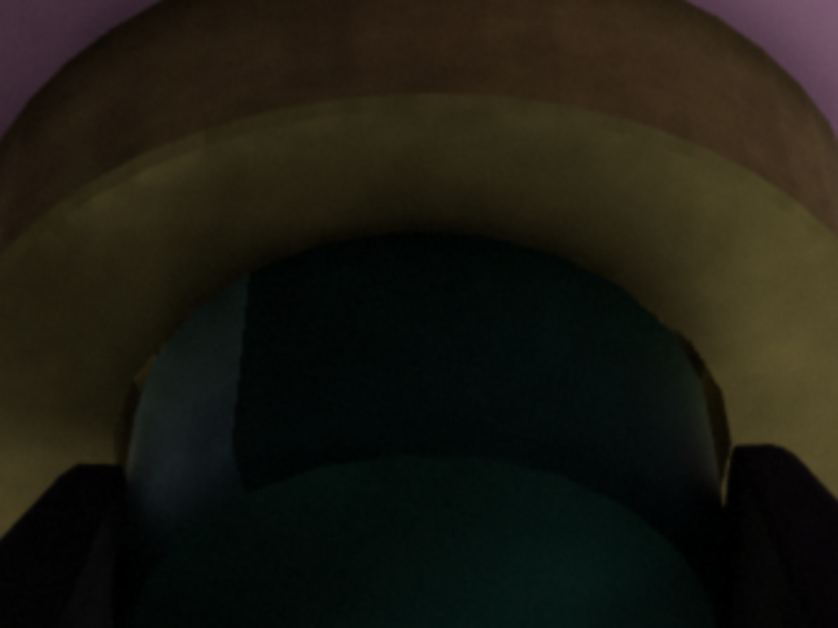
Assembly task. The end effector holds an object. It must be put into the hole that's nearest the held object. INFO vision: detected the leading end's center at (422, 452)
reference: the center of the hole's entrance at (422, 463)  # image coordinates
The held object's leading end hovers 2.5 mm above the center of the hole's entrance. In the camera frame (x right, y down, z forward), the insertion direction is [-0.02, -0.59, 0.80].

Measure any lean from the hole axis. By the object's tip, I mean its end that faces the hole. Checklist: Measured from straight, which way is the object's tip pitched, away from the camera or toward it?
The tip is pitched 5.2° away from the camera.
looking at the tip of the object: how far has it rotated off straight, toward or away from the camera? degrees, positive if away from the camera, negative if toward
+5.2°
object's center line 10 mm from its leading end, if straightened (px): (426, 599)
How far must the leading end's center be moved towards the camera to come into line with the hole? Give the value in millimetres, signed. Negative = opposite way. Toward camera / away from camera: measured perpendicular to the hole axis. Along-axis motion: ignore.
-4.1
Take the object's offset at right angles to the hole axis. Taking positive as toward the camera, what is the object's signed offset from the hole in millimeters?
+4.1 mm
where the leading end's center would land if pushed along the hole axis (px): (421, 419)
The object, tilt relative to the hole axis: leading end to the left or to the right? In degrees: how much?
right, 1.0°
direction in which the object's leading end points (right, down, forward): [-0.01, -0.52, 0.85]
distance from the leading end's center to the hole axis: 4.1 mm
